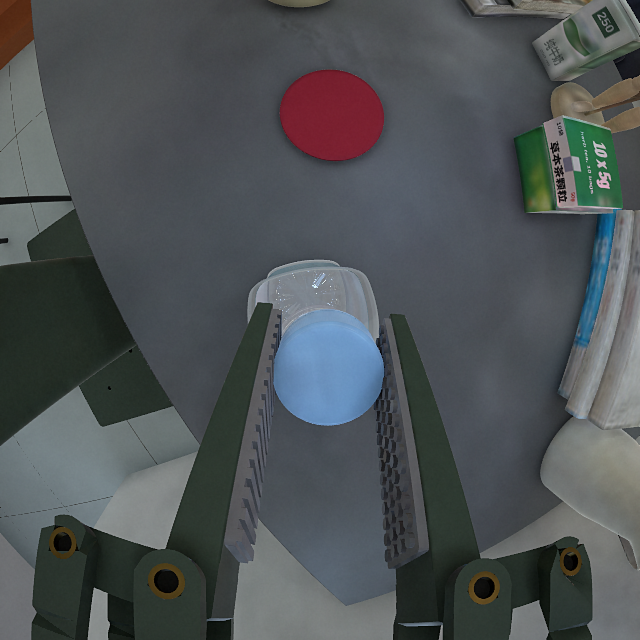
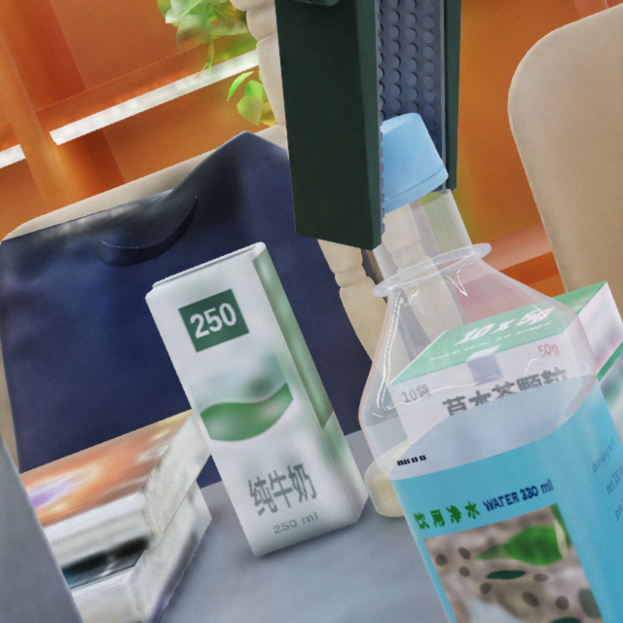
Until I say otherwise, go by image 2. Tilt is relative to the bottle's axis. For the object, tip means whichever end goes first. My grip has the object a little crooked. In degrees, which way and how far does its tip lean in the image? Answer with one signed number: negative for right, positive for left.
-3°

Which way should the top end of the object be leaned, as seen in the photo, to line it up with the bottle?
Right

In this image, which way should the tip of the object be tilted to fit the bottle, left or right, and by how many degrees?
Left, 3 degrees

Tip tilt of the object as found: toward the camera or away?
As found, the tip is tilted 3° away from the camera.

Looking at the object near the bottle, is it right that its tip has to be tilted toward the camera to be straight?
Yes

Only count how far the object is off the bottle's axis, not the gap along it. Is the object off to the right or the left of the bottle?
It's off to the left.

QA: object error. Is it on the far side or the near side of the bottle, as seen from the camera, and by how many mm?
Far side, 2.9 mm

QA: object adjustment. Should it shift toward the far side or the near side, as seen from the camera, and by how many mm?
Near side, 2.9 mm

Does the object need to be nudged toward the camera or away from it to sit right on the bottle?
Toward it
